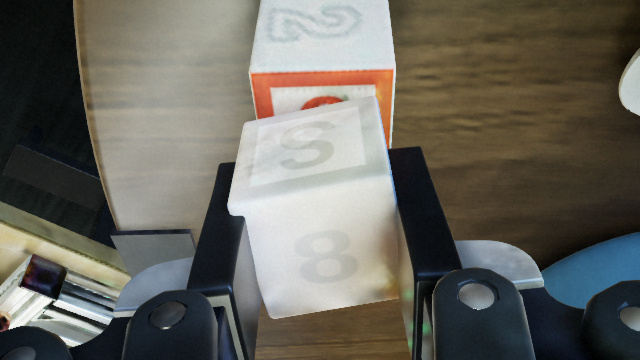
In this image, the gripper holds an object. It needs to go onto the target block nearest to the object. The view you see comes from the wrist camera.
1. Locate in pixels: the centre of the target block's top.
(324, 125)

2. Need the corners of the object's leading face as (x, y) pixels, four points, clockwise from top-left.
(242, 120), (376, 92), (397, 204), (277, 226)

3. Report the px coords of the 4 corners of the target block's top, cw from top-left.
(246, 71), (397, 66), (390, 170), (264, 174)

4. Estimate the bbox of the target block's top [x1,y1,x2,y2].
[246, 66, 397, 174]

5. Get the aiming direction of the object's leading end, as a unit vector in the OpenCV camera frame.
[0.00, -0.55, 0.84]

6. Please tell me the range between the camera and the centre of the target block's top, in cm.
12.7 cm

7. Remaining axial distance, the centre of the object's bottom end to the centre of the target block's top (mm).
4.4 mm

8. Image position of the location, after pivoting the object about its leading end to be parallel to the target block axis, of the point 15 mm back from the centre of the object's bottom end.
(323, 217)

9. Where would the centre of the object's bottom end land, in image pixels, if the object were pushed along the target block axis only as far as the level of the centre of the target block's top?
(323, 150)

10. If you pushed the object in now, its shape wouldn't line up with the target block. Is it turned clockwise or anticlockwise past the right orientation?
It's turned anticlockwise past it.

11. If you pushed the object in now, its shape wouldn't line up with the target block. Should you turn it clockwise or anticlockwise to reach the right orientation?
Turn it clockwise.

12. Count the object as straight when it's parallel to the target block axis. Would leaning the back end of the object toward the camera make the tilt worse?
Yes

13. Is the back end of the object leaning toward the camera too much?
Yes

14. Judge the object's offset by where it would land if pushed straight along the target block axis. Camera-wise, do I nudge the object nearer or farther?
nearer

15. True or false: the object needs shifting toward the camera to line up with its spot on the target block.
True

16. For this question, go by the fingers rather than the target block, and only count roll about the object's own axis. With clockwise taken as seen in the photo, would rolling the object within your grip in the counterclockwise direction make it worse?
Yes

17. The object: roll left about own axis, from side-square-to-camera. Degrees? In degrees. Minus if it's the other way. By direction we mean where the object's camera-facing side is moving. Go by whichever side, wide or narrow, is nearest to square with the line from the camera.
12

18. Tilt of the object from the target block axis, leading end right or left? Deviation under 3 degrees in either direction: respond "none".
none

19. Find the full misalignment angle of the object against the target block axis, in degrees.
14
